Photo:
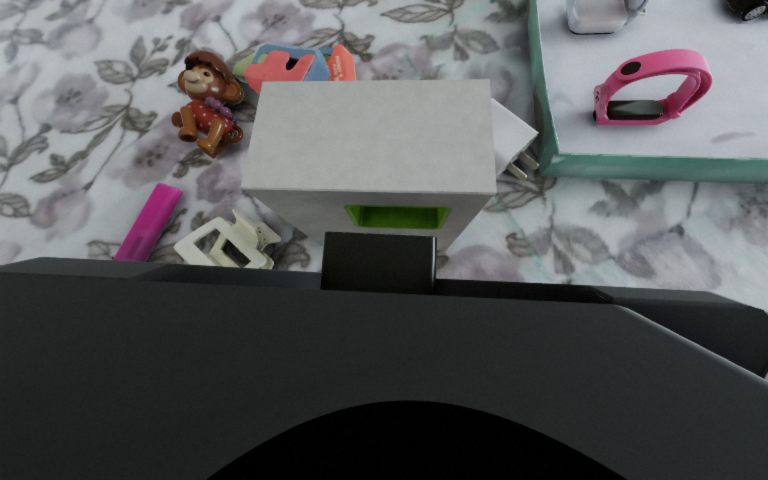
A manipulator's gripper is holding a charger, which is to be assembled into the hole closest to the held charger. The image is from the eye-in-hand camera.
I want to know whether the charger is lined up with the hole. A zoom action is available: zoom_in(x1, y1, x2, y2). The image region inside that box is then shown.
zoom_in(220, 80, 470, 330)
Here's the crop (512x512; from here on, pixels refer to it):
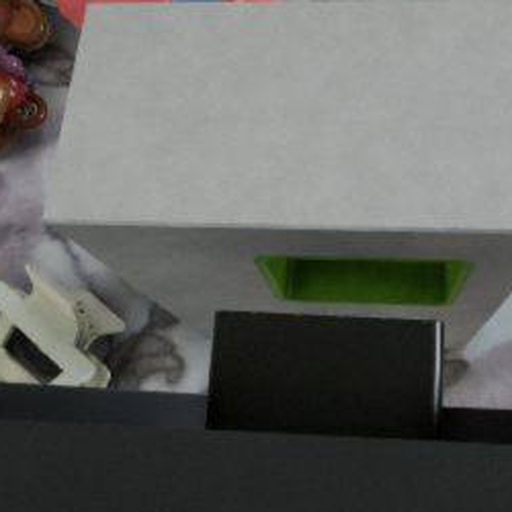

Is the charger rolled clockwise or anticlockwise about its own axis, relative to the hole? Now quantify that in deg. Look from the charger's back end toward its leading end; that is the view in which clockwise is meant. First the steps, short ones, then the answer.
Across its leading end, its midline runs from [227, 320] to [433, 330]
Matched to the hole, that would run from [229, 321] to [434, 329]
So it's rolled about 3° clockwise
Answer: 3° clockwise

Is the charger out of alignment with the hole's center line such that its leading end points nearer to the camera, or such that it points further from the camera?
nearer

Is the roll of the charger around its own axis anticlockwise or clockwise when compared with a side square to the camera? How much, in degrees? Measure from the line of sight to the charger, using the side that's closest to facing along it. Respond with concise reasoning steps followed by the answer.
Across its leading end, its midline runs from [227, 320] to [433, 330]
Square to the camera, that would run from [227, 320] to [432, 330]
So it's rolled about 1° anticlockwise
Answer: 1° anticlockwise

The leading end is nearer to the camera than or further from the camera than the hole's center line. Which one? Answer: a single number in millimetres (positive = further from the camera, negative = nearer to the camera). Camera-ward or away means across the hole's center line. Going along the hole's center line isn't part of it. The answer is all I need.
-17.0

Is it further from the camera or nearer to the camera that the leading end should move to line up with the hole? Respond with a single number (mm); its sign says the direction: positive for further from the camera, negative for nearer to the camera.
17.0

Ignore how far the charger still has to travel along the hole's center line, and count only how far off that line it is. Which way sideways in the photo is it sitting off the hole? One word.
left

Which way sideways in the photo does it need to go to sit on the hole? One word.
right
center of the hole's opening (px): [363, 283]
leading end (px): [330, 325]
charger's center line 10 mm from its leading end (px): [327, 375]
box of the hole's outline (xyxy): [263, 258, 464, 304]
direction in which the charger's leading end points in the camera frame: [0.05, -0.99, 0.14]
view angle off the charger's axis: 82°
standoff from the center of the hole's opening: 14.9 mm
